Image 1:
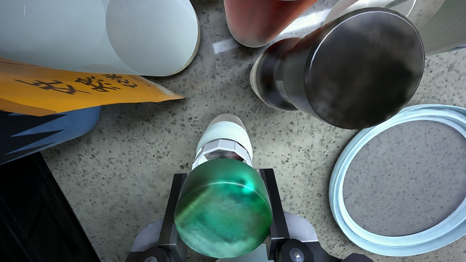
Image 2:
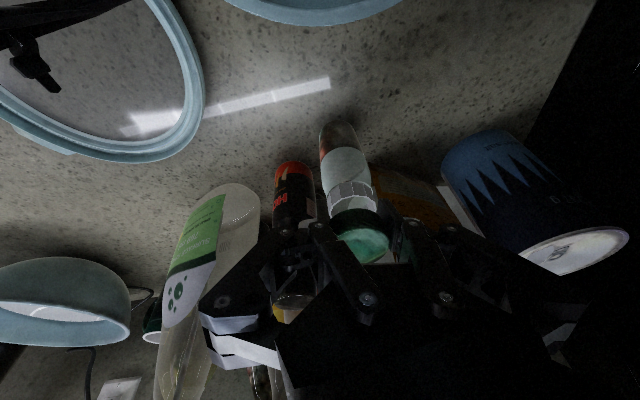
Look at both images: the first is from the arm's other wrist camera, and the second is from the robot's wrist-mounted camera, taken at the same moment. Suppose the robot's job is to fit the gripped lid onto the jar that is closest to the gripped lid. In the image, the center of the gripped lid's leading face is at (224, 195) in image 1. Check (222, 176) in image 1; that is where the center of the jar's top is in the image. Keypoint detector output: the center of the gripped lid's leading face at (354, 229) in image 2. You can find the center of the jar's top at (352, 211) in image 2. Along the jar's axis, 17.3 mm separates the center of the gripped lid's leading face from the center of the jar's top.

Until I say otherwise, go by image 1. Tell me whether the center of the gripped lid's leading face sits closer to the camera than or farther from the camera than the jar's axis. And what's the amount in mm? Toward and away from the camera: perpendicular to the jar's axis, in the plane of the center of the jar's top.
0.9 mm farther
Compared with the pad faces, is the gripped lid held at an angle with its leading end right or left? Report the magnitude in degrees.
0 degrees
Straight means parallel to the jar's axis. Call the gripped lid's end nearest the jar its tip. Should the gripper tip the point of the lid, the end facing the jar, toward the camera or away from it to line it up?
Away from it
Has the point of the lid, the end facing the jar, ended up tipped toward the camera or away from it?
Toward the camera
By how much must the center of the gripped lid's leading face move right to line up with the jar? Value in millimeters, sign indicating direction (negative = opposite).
-2.2
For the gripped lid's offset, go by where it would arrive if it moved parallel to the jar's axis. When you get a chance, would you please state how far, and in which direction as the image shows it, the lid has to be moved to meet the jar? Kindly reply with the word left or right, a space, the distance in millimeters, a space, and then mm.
left 2.2 mm
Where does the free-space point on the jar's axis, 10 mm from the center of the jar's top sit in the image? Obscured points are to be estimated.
(221, 185)
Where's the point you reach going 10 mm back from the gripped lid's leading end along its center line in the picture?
(224, 210)
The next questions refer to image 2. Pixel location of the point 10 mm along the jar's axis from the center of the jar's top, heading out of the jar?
(355, 222)
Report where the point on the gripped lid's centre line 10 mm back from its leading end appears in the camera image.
(356, 240)
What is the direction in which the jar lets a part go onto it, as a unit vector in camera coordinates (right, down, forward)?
[-0.07, -0.73, 0.68]
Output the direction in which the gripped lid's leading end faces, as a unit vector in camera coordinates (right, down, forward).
[-0.05, -0.65, 0.76]
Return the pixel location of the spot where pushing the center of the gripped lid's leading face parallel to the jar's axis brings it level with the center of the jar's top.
(350, 210)
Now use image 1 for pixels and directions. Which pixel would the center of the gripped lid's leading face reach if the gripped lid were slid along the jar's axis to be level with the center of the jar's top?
(225, 178)
